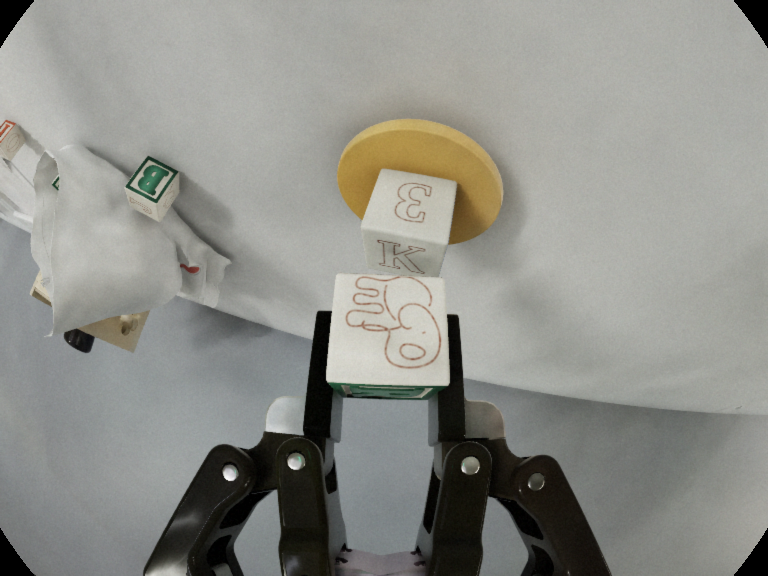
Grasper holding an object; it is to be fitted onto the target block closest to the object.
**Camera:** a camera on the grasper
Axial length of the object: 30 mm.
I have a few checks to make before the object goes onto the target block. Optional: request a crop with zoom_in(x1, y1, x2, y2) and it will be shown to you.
zoom_in(270, 170, 580, 480)
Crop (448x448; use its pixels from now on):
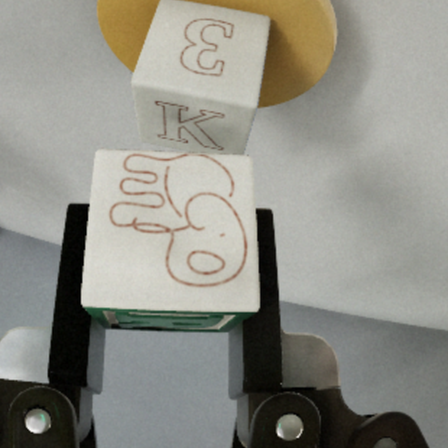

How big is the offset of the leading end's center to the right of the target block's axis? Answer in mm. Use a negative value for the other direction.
-1.3

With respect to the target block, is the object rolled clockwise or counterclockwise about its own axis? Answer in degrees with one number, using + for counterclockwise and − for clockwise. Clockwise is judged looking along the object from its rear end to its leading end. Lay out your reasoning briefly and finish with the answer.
Across its leading end, its midline runs from [101, 180] to [239, 186]
Matched to the target block, that would run from [102, 182] to [239, 184]
So it's rolled about 3° clockwise
Answer: -3

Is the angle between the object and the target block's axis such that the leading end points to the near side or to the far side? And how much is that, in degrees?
4° to the far side

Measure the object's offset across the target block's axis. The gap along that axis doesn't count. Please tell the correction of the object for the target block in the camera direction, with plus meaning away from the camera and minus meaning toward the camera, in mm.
+9.7 mm

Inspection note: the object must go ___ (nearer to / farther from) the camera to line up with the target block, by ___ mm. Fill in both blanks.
Farther from, 9.7 mm

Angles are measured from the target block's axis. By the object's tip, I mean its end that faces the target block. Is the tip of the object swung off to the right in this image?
No.

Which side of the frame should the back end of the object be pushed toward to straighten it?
Left
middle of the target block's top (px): [191, 126]
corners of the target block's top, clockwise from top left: [128, 81], [258, 106], [241, 164], [138, 142]
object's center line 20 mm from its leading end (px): [168, 272]
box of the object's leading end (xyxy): [95, 145, 253, 211]
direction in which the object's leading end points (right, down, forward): [0.03, -0.89, 0.46]
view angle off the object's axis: 64°
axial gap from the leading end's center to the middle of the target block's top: 20.5 mm
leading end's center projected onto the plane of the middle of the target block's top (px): [190, 105]
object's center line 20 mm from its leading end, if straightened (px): [147, 271]
